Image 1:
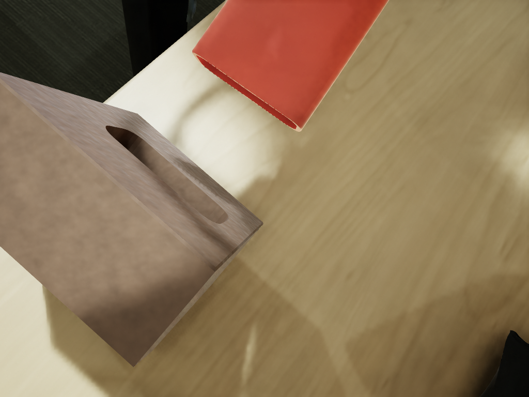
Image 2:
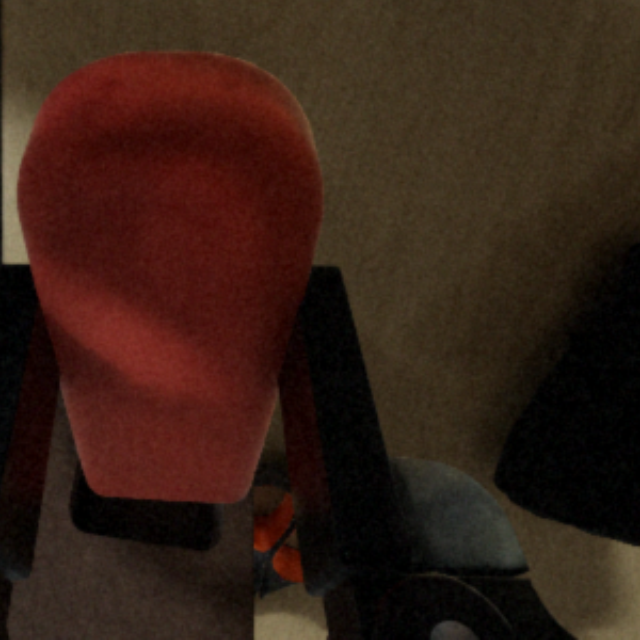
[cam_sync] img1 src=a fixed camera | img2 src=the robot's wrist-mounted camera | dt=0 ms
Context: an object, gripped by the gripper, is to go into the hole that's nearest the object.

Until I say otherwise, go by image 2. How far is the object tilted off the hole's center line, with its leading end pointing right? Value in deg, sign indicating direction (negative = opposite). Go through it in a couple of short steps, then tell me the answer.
Leading end at [168, 457]
50 mm back along its center line: [168, 367]
If it were straight, that would be at [192, 392]
The difference has a component of 23.2 px left
At about 5.26 px/mm, that's 23.2 / 5.26 = 4.4 mm
Its back end leans asin(4.4 / 50) = 5° that way, so its leading end points right
Answer: +5
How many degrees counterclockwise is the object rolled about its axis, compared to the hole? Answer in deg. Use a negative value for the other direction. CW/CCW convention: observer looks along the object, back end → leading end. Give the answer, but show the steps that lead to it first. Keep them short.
Across its leading end, its midline runs from [88, 453] to [249, 461]
Matched to the hole, that would run from [88, 448] to [249, 467]
So it's rolled about 4° counterclockwise
Answer: +4
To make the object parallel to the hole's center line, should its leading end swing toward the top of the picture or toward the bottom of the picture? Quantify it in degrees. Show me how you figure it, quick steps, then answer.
Leading end at [168, 457]
50 mm back along its center line: [168, 367]
If it were straight, that would be at [192, 392]
The difference has a component of 25.9 px toward the top of the picture
At about 5.21 px/mm, that's 25.9 / 5.21 = 5.0 mm
Its back end leans asin(5.0 / 50) = 6° that way, so its leading end points toward the bottom of the picture
Answer: up, 6°
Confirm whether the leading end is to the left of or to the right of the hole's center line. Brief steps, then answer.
Leading end at [168, 457], hole at [148, 493]
Gap along the axis ≈ 36.0 mm
Pushed straight in, it lands at [157, 485]
Its miss has a component of 9.0 px right
Scale that way ≈ 3.17 px/mm
Offset = 9.0 / 3.17 = 2.8 mm
Answer: right
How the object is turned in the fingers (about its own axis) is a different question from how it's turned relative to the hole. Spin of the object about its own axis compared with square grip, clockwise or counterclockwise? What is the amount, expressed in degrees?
clockwise, 1°
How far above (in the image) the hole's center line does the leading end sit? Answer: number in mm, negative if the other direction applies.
+2.4
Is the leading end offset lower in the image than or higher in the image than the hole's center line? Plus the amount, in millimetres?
higher, 2.4 mm
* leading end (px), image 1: [247, 94]
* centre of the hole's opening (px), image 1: [170, 174]
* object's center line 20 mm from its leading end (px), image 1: [282, 43]
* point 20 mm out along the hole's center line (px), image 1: [208, 126]
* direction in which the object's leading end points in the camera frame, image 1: [-0.57, 0.82, 0.04]
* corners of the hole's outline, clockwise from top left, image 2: [81, 439], [225, 460], [223, 554], [63, 530]
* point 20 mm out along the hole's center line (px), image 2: [152, 480]
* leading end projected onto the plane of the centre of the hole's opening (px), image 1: [178, 178]
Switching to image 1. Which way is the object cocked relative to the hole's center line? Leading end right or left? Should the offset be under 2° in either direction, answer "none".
right
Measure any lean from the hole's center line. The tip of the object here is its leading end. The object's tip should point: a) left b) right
a
